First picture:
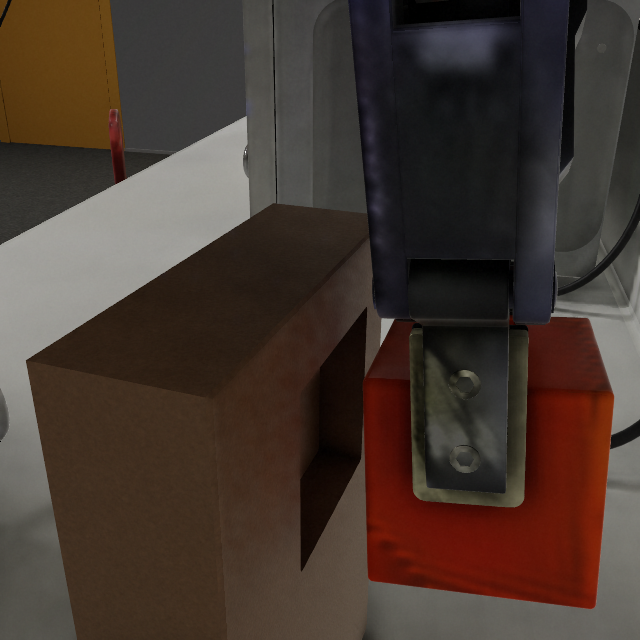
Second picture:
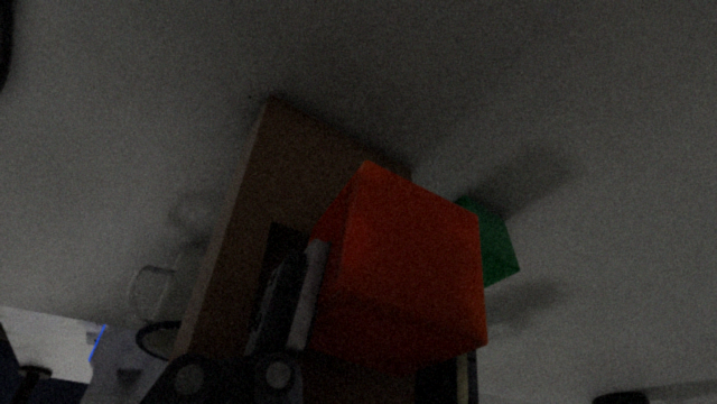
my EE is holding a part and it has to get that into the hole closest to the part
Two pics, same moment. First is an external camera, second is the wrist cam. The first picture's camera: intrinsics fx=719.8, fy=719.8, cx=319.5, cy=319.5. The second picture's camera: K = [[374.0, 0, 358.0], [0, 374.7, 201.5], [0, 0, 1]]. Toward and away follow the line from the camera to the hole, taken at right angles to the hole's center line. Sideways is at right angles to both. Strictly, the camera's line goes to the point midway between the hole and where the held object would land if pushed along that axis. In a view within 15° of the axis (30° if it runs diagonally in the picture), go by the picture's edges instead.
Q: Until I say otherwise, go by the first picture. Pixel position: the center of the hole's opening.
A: (335, 431)
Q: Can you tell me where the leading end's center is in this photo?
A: (383, 435)
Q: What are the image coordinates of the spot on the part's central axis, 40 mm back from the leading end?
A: (551, 448)
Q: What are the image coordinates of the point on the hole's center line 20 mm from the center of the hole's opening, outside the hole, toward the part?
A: (407, 447)
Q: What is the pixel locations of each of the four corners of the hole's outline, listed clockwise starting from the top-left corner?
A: (367, 305), (361, 459), (300, 574), (300, 393)
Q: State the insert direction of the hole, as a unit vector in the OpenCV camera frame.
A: [-0.94, -0.15, 0.31]
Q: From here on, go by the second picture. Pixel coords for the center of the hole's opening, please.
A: (316, 288)
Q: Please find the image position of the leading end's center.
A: (353, 298)
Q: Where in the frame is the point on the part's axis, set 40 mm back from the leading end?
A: (407, 256)
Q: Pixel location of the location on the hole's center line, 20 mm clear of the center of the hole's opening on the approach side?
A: (340, 268)
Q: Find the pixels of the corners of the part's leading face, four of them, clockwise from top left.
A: (312, 226), (407, 267), (399, 379), (279, 339)
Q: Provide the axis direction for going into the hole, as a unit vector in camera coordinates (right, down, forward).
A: [-0.56, 0.56, 0.62]
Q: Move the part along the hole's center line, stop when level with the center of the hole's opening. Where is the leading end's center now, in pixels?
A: (333, 312)
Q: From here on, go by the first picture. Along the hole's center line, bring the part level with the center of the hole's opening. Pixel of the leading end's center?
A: (324, 423)
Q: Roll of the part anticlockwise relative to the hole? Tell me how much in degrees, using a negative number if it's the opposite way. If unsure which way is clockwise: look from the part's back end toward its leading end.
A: -6
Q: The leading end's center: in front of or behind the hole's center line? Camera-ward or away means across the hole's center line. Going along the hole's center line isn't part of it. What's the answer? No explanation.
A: In front
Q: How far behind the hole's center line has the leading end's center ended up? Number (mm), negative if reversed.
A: -12.5
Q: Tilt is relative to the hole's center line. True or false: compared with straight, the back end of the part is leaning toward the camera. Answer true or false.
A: false
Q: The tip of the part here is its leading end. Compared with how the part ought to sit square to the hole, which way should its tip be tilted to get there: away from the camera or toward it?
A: Away from the camera
